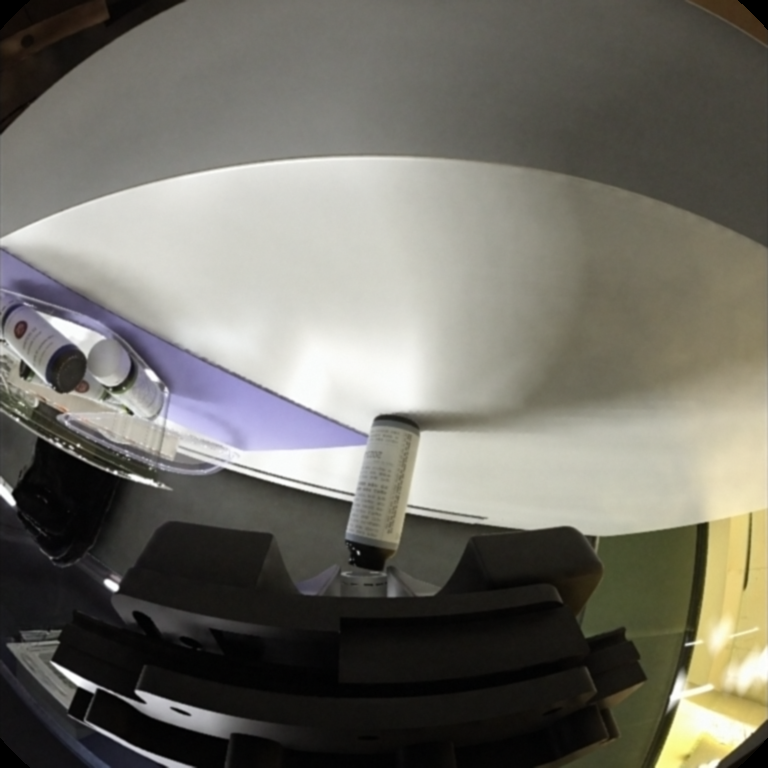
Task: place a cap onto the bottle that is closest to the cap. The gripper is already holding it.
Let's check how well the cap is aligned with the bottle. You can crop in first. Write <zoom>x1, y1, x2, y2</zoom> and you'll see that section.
<zoom>330, 520, 430, 620</zoom>
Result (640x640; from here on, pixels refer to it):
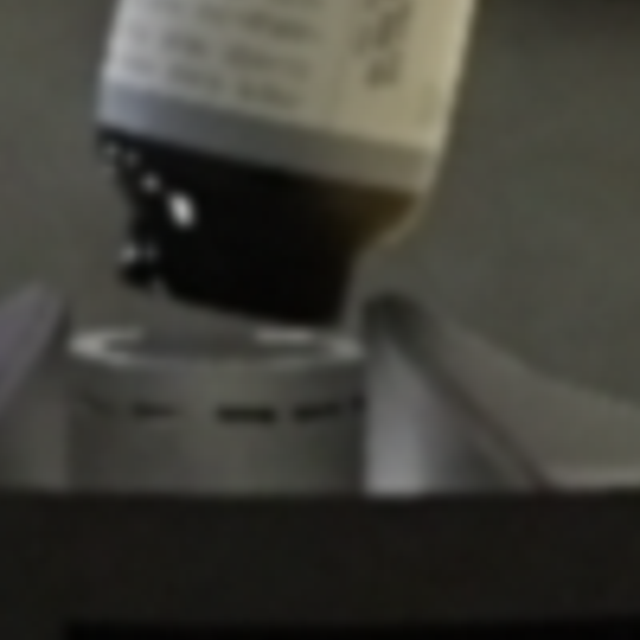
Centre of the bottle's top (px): x=229, y=301
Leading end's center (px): x=217, y=347
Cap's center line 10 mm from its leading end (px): x=215, y=482
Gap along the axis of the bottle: 4 mm
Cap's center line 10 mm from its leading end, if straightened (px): x=186, y=479
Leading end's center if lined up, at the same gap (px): x=218, y=348
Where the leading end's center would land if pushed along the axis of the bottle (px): x=228, y=300

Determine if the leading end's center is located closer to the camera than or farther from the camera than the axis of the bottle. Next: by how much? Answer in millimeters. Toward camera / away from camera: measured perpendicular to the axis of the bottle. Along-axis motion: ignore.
Hard to tell from this view: somewhere between 8 mm closer and 10 mm farther. I'd look again from closer, or from another side.

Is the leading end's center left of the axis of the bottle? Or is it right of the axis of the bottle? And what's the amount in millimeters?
0 mm

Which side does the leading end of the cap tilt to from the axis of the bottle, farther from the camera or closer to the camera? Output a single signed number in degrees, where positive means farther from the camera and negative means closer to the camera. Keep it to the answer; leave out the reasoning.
0

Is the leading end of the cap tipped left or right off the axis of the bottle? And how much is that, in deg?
12 deg left

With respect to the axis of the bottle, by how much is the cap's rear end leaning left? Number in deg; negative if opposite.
-12
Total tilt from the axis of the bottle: 12 deg
